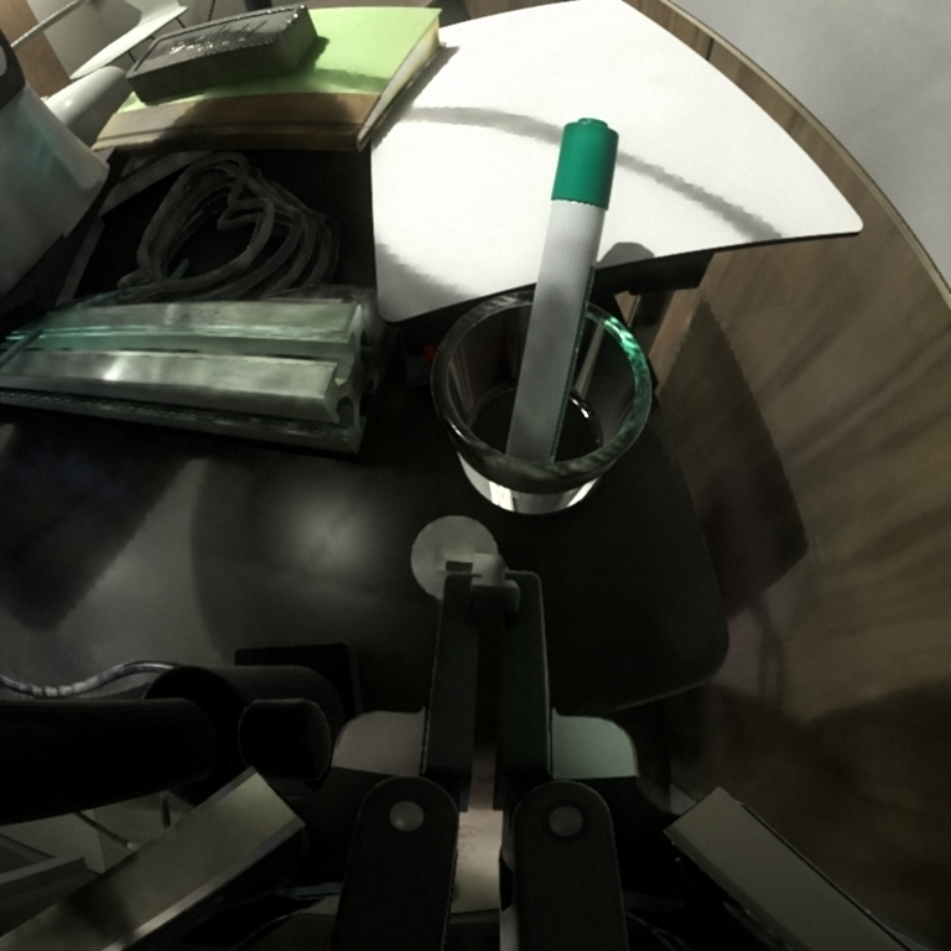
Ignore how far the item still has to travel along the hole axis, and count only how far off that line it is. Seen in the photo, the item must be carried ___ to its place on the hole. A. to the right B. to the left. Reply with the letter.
B
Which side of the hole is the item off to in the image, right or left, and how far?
Right, 9 mm
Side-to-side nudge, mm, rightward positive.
-9 mm
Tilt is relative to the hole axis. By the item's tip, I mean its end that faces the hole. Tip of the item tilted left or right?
Left
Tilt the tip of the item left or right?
Right
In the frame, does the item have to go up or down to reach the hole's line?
It has to go up in the frame.
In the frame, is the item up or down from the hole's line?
It's down from the line in the frame.
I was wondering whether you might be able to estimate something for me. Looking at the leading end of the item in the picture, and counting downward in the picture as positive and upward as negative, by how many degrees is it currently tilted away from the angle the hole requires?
-16°
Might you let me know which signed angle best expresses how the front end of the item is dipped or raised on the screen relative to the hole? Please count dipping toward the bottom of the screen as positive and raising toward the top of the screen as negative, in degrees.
-16°
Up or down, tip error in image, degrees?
Up 16°
